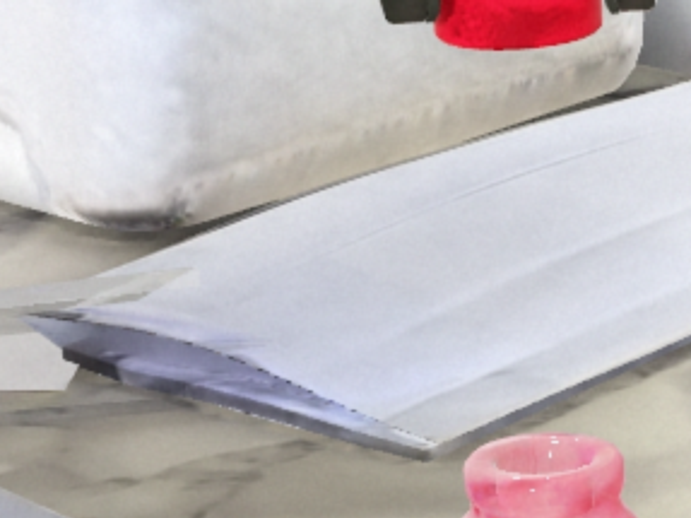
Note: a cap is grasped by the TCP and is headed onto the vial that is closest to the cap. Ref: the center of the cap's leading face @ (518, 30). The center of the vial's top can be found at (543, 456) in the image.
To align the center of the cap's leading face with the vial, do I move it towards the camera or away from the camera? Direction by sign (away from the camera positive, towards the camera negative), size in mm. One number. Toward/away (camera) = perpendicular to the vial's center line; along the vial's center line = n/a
-5.0
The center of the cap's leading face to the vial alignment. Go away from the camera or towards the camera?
towards
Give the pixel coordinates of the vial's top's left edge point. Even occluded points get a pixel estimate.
(462, 460)
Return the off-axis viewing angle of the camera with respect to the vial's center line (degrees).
71°
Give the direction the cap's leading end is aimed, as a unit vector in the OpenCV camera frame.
[0.07, 0.94, 0.34]
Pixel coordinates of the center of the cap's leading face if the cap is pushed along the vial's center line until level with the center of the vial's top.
(540, 439)
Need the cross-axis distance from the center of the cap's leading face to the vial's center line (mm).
5.0 mm
